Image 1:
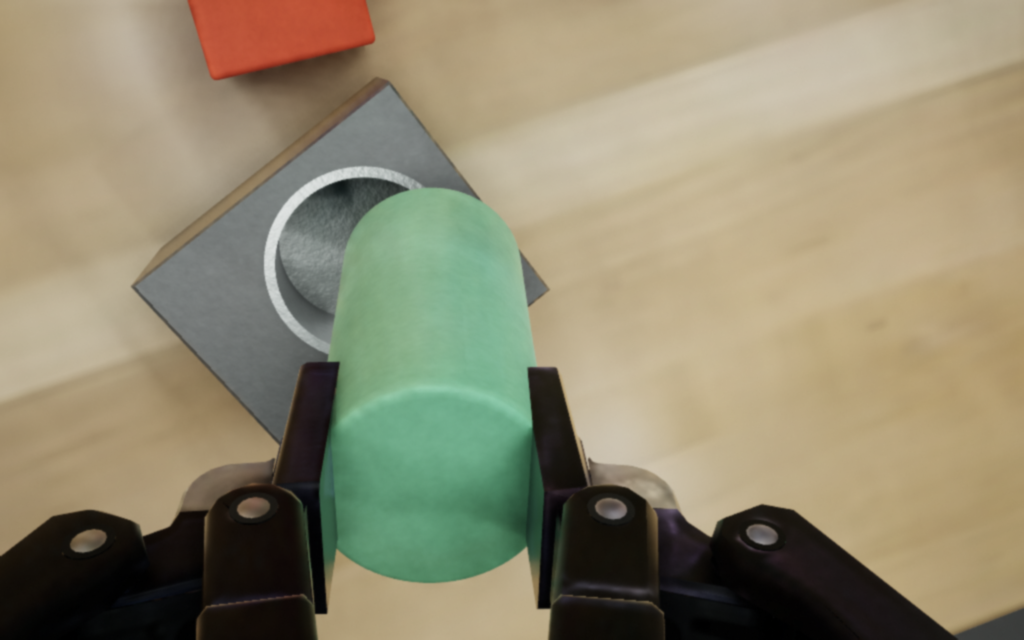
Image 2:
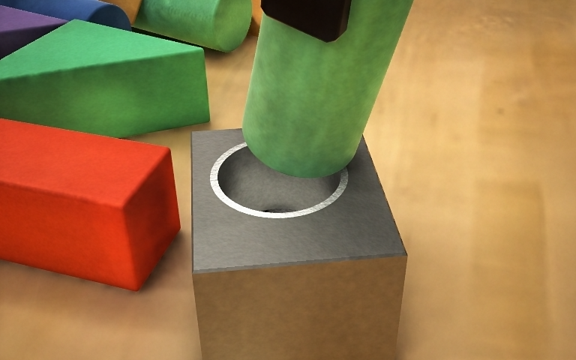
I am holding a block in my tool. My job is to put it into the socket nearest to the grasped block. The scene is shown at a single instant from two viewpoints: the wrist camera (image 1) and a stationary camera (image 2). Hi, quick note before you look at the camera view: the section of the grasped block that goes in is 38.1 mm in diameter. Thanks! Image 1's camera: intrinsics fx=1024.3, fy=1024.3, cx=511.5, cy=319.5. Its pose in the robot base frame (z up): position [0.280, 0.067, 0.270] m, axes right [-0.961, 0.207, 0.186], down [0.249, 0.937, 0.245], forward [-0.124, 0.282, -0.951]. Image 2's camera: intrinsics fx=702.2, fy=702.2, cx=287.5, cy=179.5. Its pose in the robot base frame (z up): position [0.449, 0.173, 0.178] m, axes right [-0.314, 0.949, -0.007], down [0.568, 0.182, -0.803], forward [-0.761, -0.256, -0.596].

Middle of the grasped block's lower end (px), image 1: (432,267)
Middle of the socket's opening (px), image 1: (365,265)
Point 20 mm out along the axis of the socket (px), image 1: (370,285)
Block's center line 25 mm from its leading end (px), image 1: (432,327)
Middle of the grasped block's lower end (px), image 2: (299,133)
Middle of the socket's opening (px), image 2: (279,174)
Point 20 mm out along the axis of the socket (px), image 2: (278,120)
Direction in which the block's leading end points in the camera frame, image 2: [-0.18, 0.62, 0.76]
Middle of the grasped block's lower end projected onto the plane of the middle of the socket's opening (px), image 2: (299,151)
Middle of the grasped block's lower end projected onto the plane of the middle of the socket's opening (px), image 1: (429,261)
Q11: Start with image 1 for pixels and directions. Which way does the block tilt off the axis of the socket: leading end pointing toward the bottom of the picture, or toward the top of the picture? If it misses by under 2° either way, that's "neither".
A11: Up
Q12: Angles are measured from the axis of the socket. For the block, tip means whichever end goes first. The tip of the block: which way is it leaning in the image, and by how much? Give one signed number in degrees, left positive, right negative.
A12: -7°
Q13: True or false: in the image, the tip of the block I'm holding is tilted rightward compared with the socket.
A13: True
